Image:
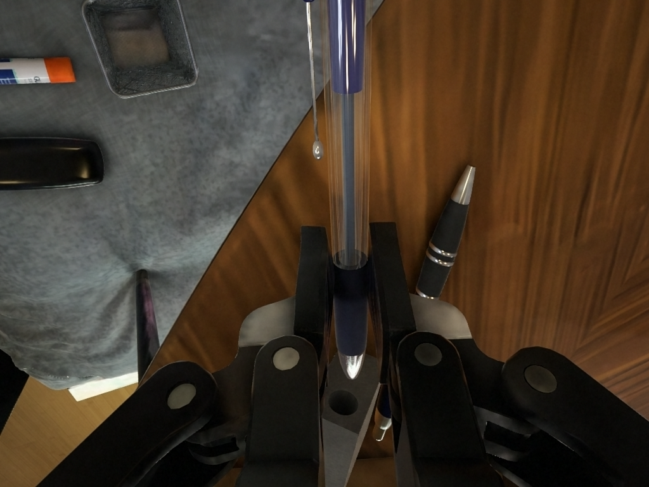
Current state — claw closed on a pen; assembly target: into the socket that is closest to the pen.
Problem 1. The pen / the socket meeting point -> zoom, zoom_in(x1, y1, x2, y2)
zoom_in(280, 260, 460, 440)
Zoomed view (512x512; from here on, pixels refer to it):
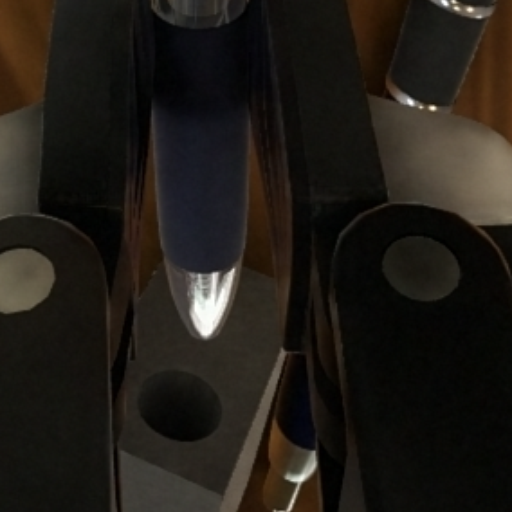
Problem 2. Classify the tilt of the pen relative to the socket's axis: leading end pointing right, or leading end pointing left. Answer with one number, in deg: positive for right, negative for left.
8
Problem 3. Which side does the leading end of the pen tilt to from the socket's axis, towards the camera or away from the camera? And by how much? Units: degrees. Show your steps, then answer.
If it were straight, the pen would be seen about 44° from end-on
It's seen about 33° from end-on
Its tail end leans 44 - 33 = 11° towards the camera, so its leading end points away from the camera
Answer: 11° away
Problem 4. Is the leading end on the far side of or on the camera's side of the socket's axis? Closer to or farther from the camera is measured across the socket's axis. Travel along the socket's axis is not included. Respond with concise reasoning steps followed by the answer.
Leading end at (204, 326), socket at (179, 404)
Gap along the axis ≈ 11.3 mm
Pushed straight in, it lands at (189, 387)
Its miss has a component of 19.2 px away from the camera
Scale that way ≈ 6.15 px/mm
Offset = 19.2 / 6.15 = 3.1 mm
Answer: Far side
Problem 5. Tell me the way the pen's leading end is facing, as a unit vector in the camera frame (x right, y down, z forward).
[0.05, 0.77, 0.63]
